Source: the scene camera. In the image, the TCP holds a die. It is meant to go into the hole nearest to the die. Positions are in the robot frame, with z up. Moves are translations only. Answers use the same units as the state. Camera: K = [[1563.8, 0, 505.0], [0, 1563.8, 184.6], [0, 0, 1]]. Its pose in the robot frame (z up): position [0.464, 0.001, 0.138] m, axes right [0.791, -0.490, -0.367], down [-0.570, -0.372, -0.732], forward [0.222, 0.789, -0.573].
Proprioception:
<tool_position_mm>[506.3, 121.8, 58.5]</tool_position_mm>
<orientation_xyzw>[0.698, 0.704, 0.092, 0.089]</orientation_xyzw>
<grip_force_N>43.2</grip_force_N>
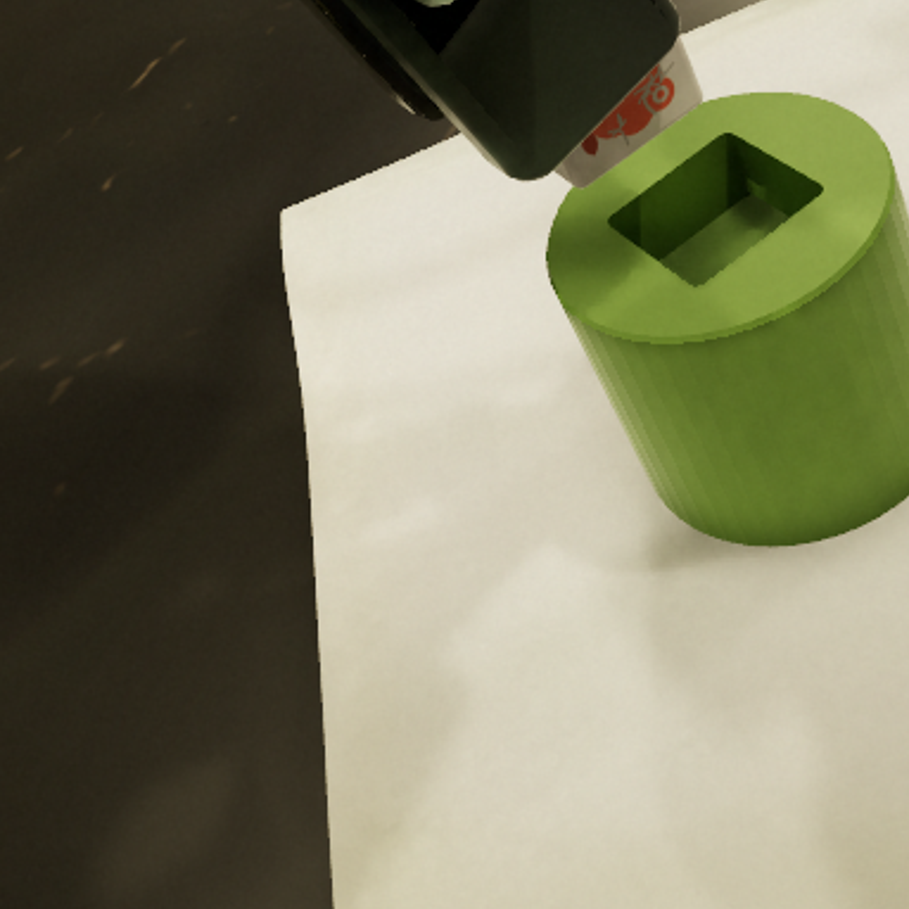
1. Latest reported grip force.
43.2 N

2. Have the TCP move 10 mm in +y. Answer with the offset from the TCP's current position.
[0.0, 10.0, 0.0]
